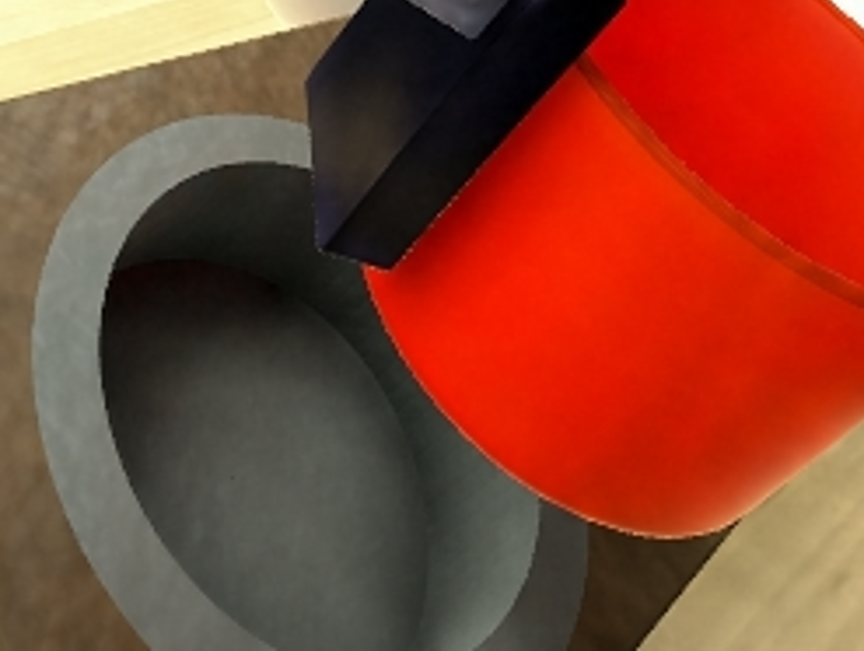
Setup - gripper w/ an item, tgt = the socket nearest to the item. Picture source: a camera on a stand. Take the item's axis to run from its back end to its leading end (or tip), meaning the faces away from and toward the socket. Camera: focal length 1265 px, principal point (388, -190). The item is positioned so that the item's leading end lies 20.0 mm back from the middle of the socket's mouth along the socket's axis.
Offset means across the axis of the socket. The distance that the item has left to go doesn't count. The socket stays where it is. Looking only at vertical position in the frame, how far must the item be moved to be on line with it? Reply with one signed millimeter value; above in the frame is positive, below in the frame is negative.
+8.0 mm

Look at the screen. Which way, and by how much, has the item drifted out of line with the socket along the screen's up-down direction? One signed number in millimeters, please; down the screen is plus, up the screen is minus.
+8.0 mm

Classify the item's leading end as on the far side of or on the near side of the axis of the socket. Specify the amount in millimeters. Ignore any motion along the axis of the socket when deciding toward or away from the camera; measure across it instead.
12.0 mm to the far side

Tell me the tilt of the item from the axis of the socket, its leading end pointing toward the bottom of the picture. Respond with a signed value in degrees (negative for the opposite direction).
5

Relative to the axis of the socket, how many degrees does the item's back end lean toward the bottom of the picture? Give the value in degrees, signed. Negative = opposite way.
-5

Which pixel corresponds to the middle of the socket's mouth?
(335, 384)

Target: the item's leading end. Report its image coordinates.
(554, 300)

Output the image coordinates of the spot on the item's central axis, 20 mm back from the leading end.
(669, 175)

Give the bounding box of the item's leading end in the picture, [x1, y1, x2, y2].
[347, 113, 754, 544]

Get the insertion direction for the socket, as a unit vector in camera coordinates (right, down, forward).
[-0.56, 0.70, 0.45]

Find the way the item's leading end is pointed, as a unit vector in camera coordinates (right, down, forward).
[-0.50, 0.76, 0.41]

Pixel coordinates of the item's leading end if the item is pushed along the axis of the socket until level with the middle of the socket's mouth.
(442, 394)

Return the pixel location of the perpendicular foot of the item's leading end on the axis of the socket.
(446, 282)
